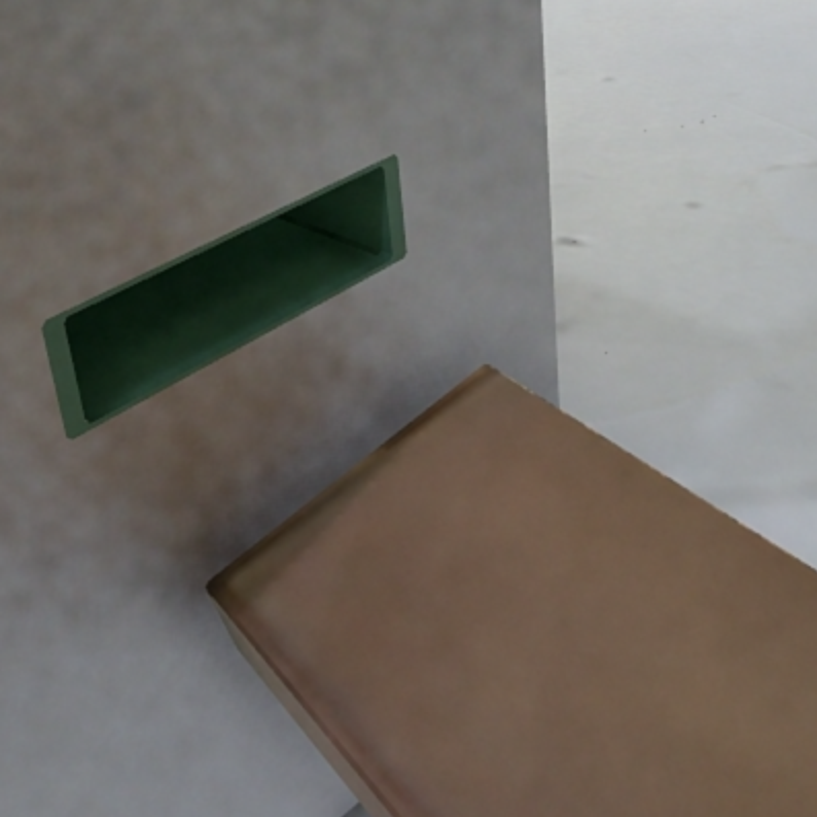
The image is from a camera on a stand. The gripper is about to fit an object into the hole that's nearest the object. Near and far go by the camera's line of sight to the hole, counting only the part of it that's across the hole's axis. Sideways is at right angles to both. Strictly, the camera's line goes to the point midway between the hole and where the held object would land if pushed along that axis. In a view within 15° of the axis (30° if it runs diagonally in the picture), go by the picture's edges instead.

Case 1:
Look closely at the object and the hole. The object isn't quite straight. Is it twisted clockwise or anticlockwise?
anticlockwise
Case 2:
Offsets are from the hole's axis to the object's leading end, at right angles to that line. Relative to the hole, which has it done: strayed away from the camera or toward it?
away
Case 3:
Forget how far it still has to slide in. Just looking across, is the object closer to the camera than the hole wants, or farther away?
farther away
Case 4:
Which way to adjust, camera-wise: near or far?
Near.
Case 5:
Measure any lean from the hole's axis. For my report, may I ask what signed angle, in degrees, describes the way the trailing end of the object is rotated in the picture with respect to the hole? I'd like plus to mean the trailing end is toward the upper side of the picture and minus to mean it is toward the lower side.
-7.3°
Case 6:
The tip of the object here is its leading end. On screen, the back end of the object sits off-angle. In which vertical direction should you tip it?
Up
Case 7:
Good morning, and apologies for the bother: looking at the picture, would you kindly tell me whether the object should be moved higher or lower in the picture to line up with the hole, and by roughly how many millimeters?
Higher, by 11.6 mm
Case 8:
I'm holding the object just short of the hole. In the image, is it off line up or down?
down
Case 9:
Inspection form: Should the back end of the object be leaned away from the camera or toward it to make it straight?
The back end should be leaned 7.1° away from the camera.
